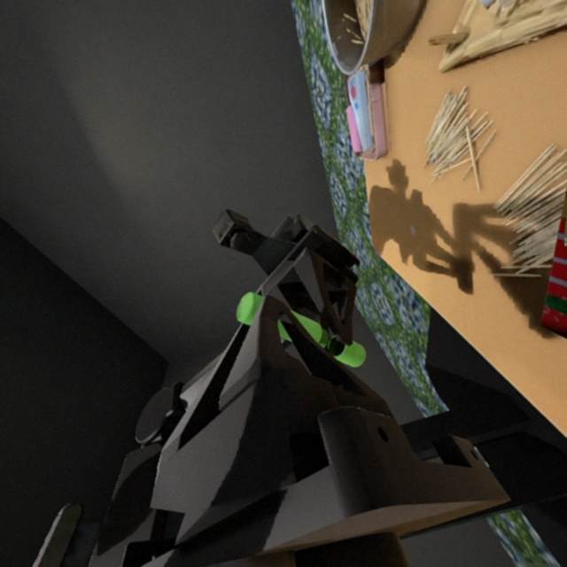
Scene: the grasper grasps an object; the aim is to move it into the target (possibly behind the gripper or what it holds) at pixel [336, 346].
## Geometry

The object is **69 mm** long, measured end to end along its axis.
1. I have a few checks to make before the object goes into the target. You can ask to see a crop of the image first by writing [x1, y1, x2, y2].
[280, 300, 380, 400]
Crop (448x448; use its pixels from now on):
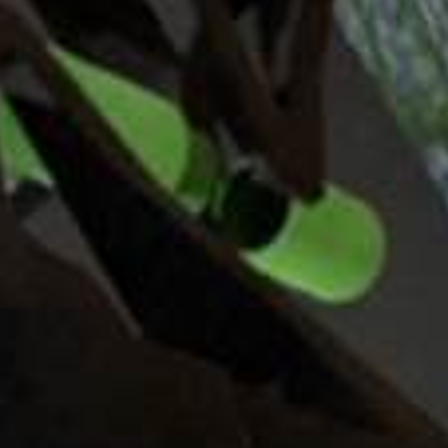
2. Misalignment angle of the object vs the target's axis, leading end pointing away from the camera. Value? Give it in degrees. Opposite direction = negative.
3.7
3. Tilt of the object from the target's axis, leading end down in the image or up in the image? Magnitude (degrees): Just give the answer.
2.1° up
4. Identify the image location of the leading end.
(185, 174)
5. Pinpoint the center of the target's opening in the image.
(254, 206)
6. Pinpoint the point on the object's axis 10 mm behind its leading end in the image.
(144, 156)
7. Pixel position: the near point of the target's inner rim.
(287, 222)
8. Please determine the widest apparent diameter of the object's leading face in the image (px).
89
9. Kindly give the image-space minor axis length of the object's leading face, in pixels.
64
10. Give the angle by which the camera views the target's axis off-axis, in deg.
44.2
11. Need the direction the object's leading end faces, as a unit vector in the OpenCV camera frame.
[0.75, 0.41, 0.52]
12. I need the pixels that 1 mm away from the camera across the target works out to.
4.3
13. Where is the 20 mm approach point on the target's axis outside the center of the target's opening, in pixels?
(175, 166)
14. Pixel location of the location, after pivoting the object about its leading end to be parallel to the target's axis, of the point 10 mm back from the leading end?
(142, 153)
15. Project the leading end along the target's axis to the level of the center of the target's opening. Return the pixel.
(252, 208)
